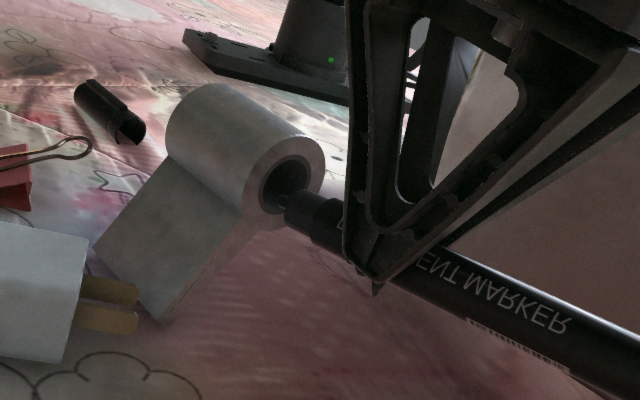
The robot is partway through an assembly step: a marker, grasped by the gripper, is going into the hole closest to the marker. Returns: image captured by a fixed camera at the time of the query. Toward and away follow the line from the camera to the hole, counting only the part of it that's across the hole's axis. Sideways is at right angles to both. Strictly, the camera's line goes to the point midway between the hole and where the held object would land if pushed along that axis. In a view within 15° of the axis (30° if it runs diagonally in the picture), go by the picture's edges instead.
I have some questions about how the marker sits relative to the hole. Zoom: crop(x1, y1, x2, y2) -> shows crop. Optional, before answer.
crop(230, 110, 380, 260)
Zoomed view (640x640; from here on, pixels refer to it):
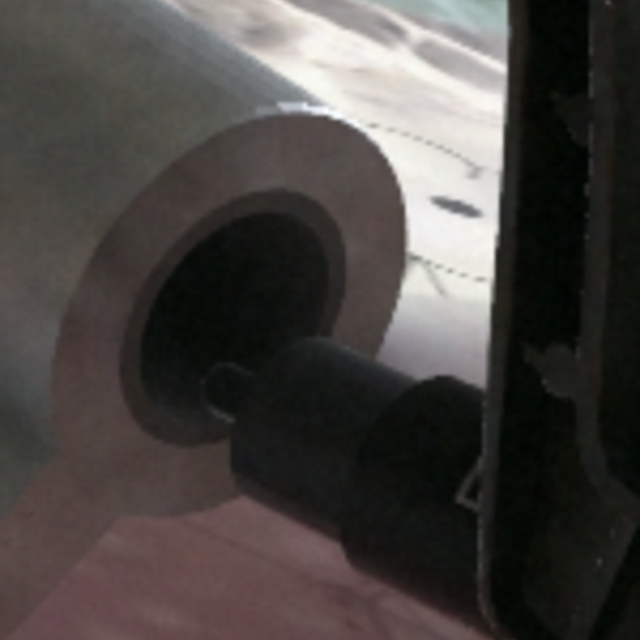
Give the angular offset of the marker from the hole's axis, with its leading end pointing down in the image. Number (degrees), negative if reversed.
8.9
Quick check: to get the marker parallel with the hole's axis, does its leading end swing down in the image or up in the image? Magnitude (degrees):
Up, 8.9 degrees
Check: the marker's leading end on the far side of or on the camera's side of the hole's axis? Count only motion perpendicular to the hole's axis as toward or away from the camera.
Camera's side
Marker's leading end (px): (207, 381)
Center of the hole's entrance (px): (236, 320)
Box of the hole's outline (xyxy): [140, 211, 328, 425]
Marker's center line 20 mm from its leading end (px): (436, 490)
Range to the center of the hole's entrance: 19.8 cm
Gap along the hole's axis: 2.2 mm
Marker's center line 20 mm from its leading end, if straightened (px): (405, 529)
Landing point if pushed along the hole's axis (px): (188, 366)
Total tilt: 9.0 degrees
